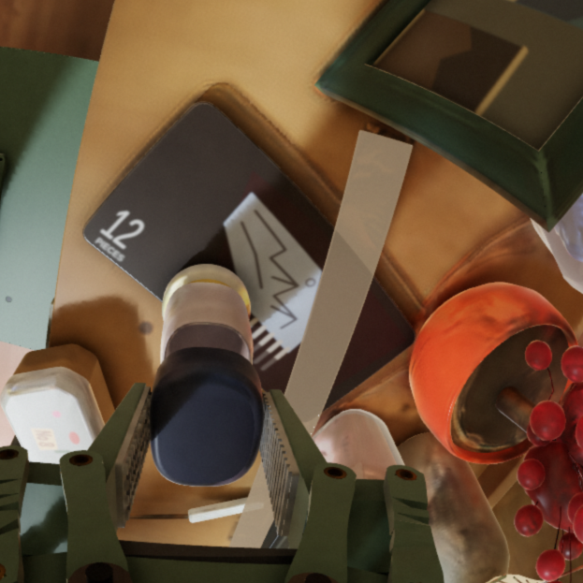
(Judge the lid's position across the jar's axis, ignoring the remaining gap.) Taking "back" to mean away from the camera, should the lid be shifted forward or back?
forward
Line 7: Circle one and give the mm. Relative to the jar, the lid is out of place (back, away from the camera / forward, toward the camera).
Back, away from the camera, 4.2 mm
